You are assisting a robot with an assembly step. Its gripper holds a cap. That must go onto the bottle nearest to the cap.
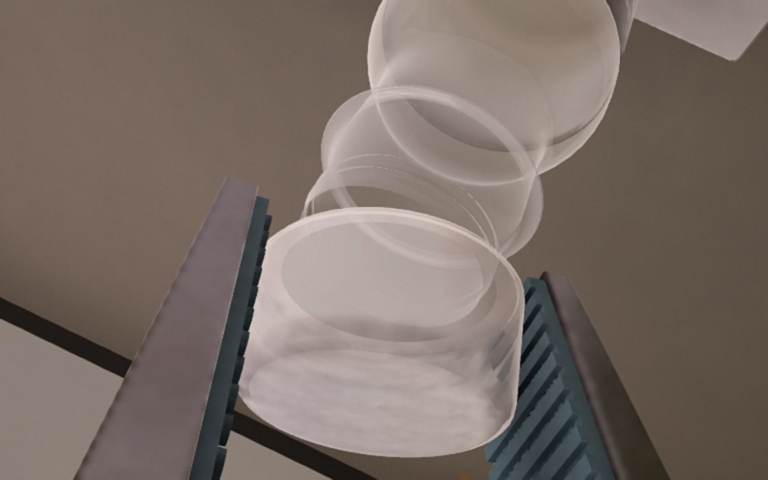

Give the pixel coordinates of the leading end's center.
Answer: (387, 289)
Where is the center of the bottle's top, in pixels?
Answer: (394, 249)
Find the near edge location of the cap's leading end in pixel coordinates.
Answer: (429, 210)
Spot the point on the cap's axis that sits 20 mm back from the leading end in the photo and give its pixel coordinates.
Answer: (371, 408)
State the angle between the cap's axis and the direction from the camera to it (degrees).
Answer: 57.5 degrees
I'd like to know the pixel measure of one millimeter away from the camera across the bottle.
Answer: 3.8
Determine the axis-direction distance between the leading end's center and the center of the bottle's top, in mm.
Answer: 8 mm
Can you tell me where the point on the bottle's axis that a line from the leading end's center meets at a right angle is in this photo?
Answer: (376, 284)
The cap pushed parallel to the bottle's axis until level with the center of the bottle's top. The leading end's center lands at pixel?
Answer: (404, 253)
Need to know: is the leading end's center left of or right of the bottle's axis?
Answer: right
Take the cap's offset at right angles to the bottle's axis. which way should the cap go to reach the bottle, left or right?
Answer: left
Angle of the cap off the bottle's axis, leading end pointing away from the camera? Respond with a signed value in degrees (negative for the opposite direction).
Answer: -1.7
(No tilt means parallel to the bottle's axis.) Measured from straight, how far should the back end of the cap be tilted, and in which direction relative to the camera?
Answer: 1.7°, toward the camera
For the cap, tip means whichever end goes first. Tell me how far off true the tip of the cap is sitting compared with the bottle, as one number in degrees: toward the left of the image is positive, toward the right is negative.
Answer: 15.4°
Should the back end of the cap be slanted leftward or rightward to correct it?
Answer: It should be slanted leftward.
